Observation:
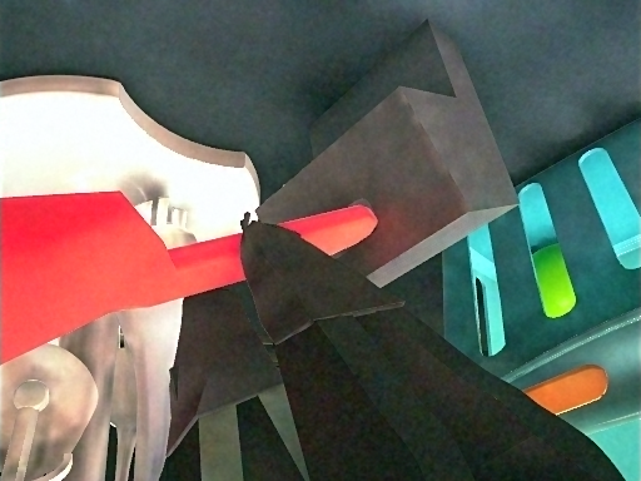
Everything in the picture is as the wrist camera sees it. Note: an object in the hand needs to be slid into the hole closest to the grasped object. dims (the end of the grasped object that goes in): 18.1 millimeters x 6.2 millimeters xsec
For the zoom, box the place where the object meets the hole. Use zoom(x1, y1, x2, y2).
zoom(170, 60, 550, 440)
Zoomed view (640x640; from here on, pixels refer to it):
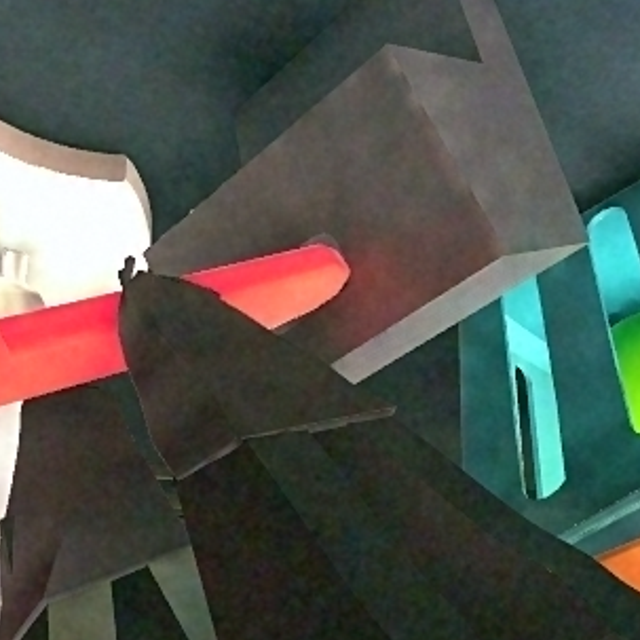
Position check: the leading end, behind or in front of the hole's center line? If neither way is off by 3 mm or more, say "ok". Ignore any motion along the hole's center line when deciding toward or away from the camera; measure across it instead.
In front
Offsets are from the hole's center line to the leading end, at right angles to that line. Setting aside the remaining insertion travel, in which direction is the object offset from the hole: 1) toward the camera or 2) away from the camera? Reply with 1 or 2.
1
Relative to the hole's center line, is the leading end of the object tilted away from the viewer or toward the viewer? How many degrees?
0°
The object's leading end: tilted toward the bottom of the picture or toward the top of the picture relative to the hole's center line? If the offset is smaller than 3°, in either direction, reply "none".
none
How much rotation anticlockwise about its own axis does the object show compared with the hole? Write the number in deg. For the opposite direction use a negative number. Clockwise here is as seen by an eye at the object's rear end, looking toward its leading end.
5
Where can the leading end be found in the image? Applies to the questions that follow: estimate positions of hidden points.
(324, 281)
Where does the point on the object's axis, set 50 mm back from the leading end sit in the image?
(104, 326)
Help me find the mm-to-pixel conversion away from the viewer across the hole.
4.8
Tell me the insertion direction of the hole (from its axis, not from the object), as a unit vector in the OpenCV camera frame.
[0.61, -0.10, 0.79]
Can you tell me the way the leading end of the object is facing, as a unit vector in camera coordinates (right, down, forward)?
[0.60, -0.13, 0.79]
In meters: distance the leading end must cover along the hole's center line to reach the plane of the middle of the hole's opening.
0.0022 m
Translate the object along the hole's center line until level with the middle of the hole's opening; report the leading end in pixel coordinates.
(331, 280)
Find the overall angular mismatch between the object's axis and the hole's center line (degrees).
2°
